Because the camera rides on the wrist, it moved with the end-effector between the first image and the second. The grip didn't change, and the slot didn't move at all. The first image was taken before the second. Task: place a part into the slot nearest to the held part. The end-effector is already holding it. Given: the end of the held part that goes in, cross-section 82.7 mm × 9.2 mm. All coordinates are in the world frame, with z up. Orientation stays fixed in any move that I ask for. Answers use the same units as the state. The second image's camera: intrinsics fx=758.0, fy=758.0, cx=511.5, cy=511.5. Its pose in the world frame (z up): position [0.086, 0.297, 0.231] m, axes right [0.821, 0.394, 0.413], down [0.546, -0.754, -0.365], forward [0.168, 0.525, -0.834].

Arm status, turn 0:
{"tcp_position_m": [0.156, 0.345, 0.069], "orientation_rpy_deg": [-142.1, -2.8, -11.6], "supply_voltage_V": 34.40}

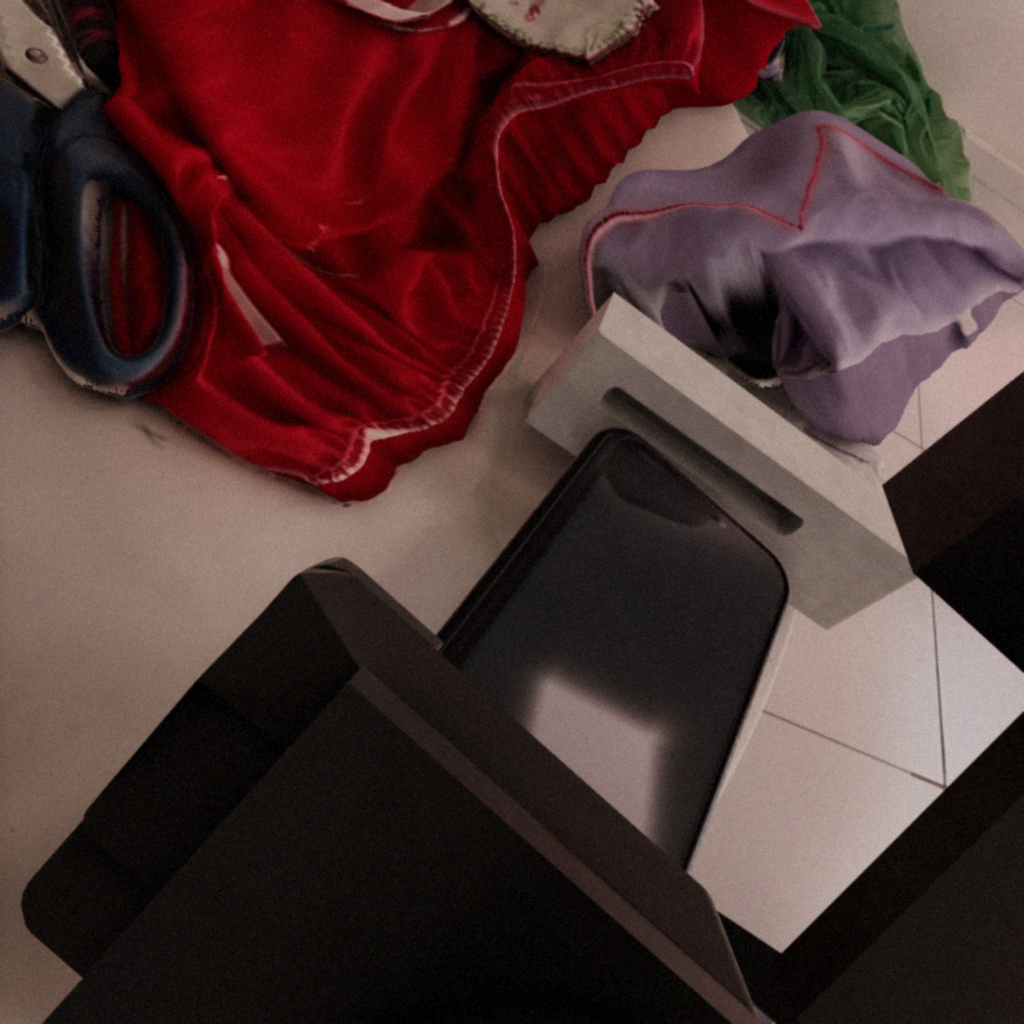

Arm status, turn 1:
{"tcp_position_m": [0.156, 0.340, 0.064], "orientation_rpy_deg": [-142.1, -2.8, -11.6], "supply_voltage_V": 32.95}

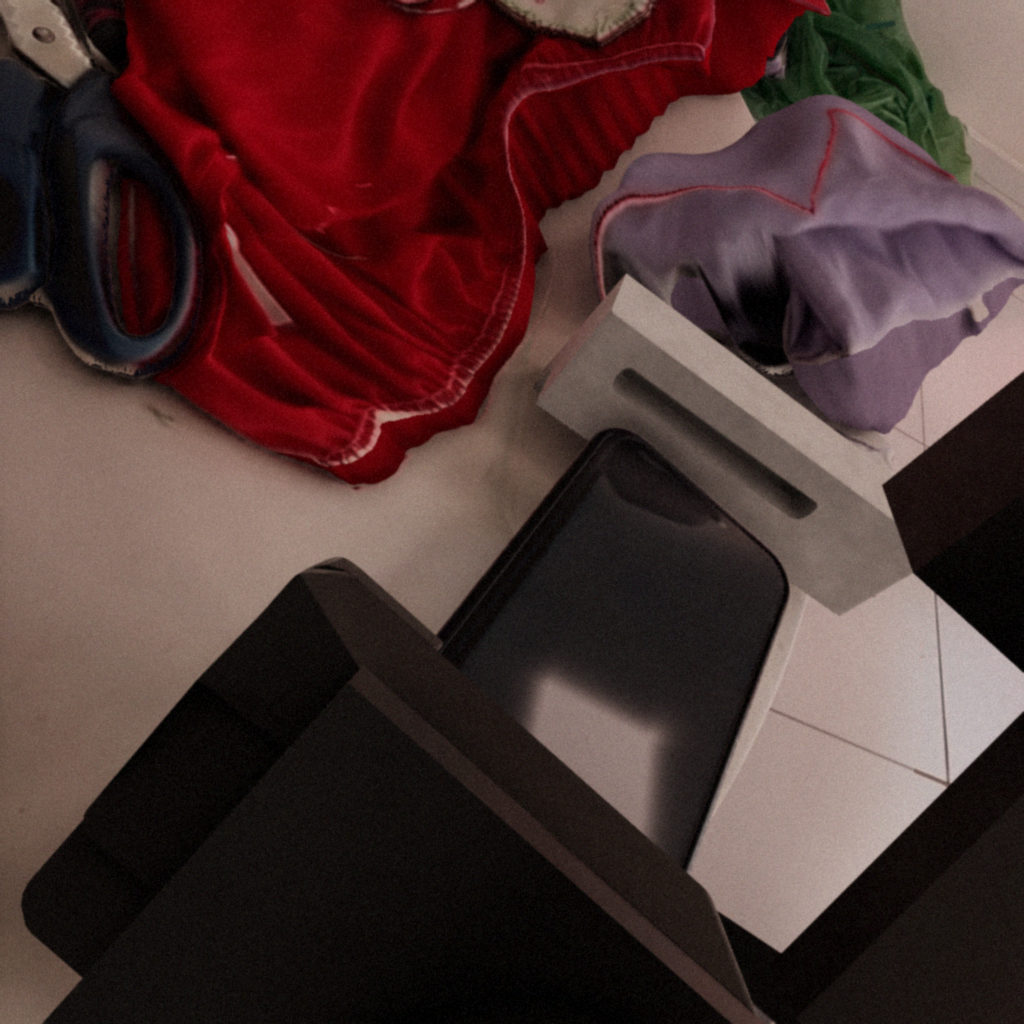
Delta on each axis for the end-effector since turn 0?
[0.000, -0.005, -0.005]

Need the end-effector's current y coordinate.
0.340 m

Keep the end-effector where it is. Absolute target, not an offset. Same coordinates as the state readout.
[0.156, 0.340, 0.064]
